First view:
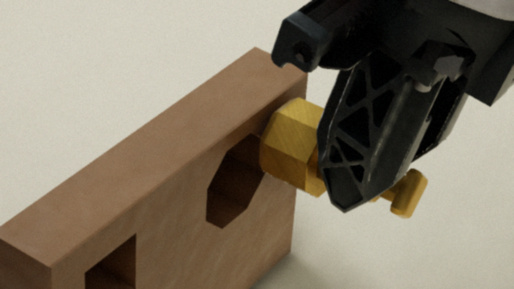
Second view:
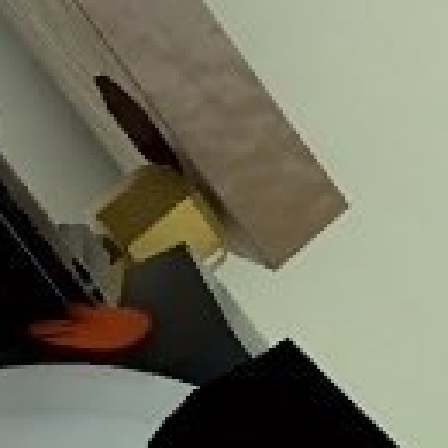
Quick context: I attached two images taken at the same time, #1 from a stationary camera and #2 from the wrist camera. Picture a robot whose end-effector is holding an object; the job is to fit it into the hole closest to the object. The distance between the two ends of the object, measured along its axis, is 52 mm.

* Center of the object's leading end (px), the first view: (279, 134)
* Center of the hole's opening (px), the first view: (237, 180)
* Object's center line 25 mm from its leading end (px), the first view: (344, 164)
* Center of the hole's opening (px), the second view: (139, 130)
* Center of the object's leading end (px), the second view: (192, 204)
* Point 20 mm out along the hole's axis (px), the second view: (71, 183)
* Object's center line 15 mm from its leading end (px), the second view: (140, 246)
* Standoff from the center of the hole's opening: 2 mm
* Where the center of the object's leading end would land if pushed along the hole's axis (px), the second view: (199, 197)
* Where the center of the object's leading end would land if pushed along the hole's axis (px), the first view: (273, 131)
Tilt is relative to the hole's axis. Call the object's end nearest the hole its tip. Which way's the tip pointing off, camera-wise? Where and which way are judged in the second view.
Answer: Away from the camera.
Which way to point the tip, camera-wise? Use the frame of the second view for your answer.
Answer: Toward the camera.
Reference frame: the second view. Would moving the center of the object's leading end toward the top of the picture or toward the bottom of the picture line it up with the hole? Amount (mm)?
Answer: 20 mm up
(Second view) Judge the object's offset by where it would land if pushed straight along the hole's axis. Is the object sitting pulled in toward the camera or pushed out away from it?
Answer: Pulled in toward the camera, 4 mm.
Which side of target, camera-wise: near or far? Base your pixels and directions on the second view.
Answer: Near.
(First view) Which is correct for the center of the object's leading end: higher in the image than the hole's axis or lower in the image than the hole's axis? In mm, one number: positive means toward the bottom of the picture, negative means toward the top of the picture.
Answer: -19
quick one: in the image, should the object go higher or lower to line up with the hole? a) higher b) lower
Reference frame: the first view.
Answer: b
